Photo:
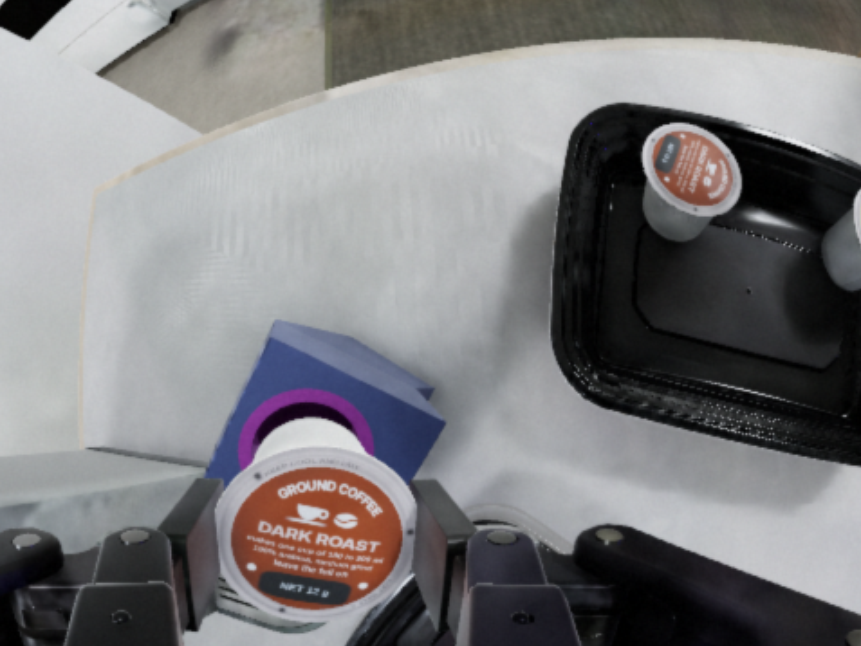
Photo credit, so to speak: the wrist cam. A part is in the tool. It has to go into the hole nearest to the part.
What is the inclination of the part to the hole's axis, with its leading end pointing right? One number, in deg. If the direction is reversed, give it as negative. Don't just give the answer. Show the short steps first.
Leading end at x=310, y=470
30 mm back along its center line: x=314, y=515
If it were straight, that would be at x=315, y=520
The difference has a component of 0.4 px left
At about 3.77 px/mm, that's 0.4 / 3.77 = 0.1 mm
Its back end leans asin(0.1 / 30) = 0° that way
=> 0
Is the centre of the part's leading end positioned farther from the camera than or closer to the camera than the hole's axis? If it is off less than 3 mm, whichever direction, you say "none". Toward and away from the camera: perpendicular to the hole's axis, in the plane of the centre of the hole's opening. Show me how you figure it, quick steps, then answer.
Leading end at x=310, y=470, hole at x=306, y=454
Gap along the axis ≈ 27.1 mm
Pushed straight in, it lands at x=307, y=439
Its miss has a component of 14.7 px closer to the camera
Scale that way ≈ 2.4 px/mm
Offset = 14.7 / 2.4 = 6.1 mm
=> Closer
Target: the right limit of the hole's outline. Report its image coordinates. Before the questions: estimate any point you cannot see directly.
x=360, y=449
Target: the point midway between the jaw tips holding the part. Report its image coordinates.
x=316, y=514
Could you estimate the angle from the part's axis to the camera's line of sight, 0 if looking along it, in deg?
23°
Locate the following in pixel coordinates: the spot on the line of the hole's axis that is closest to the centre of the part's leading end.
x=309, y=487
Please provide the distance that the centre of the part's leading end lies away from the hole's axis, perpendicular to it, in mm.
6.2 mm
